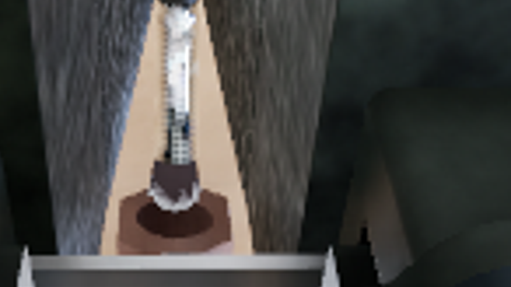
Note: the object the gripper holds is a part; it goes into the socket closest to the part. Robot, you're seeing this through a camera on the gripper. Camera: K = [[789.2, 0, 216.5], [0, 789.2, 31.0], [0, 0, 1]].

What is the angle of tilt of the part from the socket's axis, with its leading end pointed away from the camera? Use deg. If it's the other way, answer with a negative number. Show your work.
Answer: Leading end at (175, 209)
30 mm back along its center line: (177, 99)
If it were straight, that would be at (176, 85)
The difference has a component of 12.7 px nearer to the camera
At about 2.82 px/mm, that's 12.7 / 2.82 = 4.5 mm
Its tail end leans asin(4.5 / 30) = 9° that way, so its leading end points further from the camera
So: 9

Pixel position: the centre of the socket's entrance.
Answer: (174, 218)

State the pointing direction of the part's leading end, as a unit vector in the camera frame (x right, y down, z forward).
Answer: [-0.04, 0.81, 0.59]

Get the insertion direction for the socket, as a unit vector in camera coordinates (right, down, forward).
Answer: [-0.03, 0.89, 0.46]

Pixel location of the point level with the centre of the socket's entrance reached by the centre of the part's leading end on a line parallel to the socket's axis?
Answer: (175, 216)

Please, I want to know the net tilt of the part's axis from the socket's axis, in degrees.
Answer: 9°
